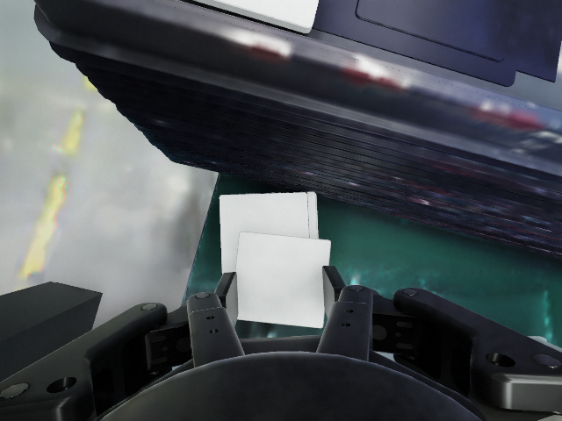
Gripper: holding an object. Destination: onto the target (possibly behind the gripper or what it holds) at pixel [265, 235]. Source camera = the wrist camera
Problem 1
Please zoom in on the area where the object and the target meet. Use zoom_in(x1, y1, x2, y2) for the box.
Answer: zoom_in(170, 101, 490, 421)
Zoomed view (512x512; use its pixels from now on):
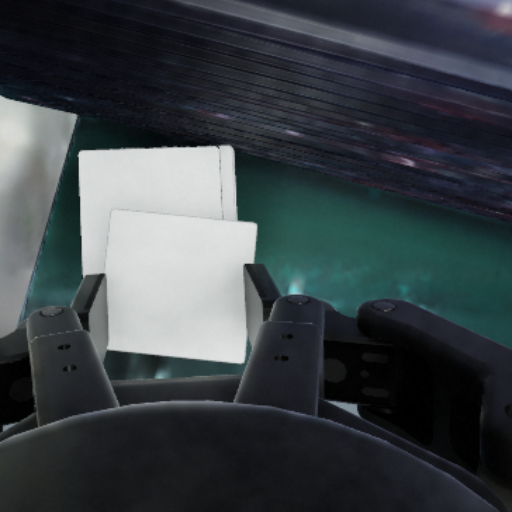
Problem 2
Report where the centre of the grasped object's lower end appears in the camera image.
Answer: (177, 284)
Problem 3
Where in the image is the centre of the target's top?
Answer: (152, 214)
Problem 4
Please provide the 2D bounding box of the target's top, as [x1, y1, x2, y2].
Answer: [76, 144, 226, 288]
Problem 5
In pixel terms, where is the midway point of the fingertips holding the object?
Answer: (176, 295)
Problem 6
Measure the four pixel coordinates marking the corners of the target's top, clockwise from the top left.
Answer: (76, 149), (220, 144), (226, 279), (81, 288)
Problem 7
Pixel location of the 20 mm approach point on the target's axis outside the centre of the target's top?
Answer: (157, 216)
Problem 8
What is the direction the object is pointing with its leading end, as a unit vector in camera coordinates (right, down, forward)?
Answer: [0.00, 0.05, 1.00]
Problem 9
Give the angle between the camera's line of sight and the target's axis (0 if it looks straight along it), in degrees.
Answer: 4
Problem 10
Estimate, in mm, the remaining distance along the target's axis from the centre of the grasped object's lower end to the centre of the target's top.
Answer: Hard to tell when looking along the axis: roughly 0 to 9 mm. A side view would help.
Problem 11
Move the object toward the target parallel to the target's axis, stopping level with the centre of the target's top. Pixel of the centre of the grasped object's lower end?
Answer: (175, 282)
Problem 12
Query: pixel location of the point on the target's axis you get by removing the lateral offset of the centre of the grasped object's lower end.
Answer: (153, 215)
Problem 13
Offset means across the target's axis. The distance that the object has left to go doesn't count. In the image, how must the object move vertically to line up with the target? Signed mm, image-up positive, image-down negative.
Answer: +22.5 mm
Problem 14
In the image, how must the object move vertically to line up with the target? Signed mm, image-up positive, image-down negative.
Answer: +22.5 mm
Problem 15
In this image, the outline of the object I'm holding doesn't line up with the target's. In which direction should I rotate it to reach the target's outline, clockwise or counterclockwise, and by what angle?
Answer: Counterclockwise, 8°.
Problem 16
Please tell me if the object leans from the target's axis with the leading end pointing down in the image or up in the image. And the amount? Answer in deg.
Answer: Hard to tell from this view: probably between 16° up and 14° down. I'd look again from closer, or from another side.
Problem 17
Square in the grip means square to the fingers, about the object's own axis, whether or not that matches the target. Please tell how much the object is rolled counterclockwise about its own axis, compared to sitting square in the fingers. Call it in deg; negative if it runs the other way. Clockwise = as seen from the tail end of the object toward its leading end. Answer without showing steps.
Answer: -9
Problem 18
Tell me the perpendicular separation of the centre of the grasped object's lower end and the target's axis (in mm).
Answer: 23.8
